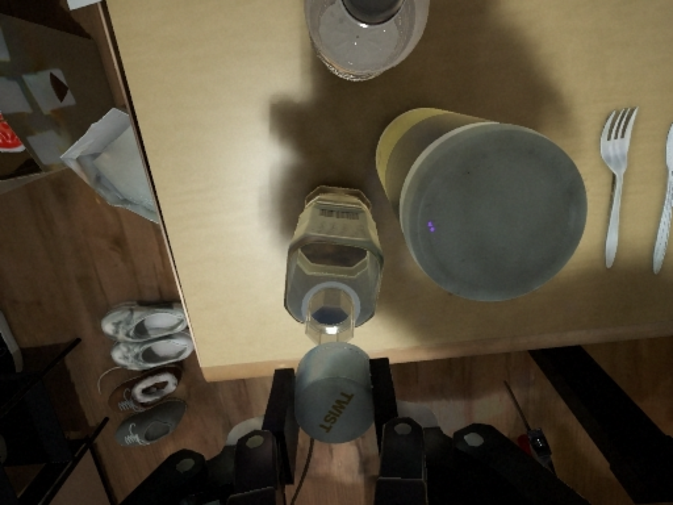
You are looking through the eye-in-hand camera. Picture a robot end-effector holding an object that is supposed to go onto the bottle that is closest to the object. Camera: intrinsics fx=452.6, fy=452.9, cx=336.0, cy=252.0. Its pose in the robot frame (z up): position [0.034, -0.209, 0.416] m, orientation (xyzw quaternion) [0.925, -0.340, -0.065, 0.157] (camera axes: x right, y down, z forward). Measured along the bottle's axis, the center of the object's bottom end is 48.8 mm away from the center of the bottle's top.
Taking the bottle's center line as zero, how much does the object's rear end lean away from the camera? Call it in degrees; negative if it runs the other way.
-1
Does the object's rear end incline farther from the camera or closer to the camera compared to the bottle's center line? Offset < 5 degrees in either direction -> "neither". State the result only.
neither
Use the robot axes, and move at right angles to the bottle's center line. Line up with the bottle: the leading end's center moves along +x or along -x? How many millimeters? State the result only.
5.8 mm -x
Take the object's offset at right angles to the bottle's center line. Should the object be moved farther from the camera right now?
Yes
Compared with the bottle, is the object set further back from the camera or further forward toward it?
Further forward
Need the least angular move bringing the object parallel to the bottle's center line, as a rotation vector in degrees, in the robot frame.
[0, -1, 0]
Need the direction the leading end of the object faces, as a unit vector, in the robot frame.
[-0.01, -0.01, -1.00]
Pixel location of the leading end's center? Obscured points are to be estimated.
(335, 376)
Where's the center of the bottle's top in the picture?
(330, 326)
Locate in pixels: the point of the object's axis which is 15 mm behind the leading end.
(335, 400)
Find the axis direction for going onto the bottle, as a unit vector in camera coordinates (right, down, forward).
[0.01, -0.34, 0.94]
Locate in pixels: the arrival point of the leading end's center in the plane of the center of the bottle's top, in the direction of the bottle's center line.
(337, 318)
